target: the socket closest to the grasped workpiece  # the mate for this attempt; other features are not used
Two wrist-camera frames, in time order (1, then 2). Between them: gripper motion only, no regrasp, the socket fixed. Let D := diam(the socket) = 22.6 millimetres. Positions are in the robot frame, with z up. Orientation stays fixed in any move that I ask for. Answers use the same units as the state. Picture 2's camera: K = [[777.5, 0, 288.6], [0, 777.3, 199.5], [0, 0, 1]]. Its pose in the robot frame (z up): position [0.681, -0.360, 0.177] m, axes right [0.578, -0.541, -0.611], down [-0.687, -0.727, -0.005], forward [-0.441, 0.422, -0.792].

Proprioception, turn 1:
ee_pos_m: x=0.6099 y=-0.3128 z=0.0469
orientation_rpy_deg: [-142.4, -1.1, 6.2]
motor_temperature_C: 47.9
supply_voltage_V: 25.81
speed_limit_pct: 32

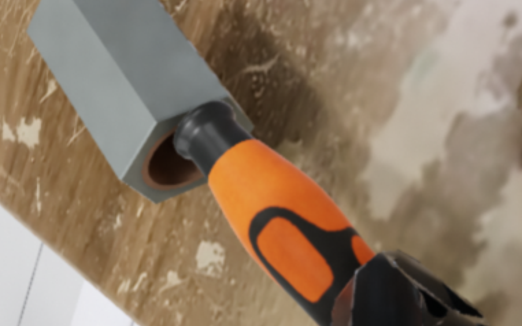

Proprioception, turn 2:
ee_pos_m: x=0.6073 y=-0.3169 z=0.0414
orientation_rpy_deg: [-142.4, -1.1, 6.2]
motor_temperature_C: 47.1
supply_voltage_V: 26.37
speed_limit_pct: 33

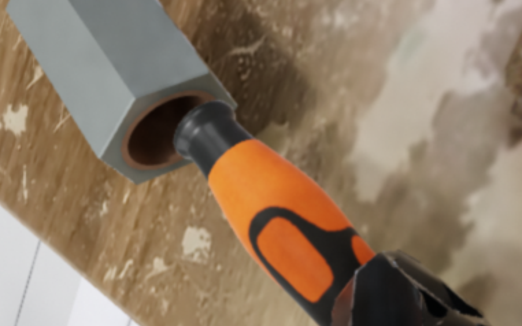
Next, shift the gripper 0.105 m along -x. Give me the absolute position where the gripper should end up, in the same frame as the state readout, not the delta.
x=0.5023 y=-0.3169 z=0.0414
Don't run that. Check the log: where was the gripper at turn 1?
x=0.6099 y=-0.3128 z=0.0469
